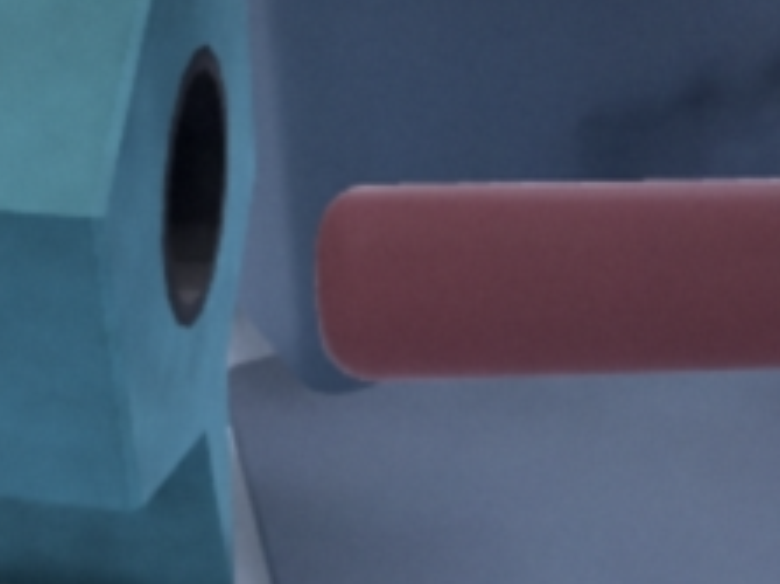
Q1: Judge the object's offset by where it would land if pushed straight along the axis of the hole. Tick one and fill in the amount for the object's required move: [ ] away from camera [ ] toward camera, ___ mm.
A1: Away from camera, 5.2 mm
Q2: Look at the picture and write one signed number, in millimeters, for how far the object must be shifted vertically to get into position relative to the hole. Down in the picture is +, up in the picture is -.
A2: -5.6 mm
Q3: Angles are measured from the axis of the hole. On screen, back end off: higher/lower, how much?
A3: Higher, 6°
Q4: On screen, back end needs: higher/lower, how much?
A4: Lower, 6°
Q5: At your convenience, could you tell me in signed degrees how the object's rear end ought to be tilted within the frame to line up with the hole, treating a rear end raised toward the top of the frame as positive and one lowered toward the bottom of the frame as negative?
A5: -6°
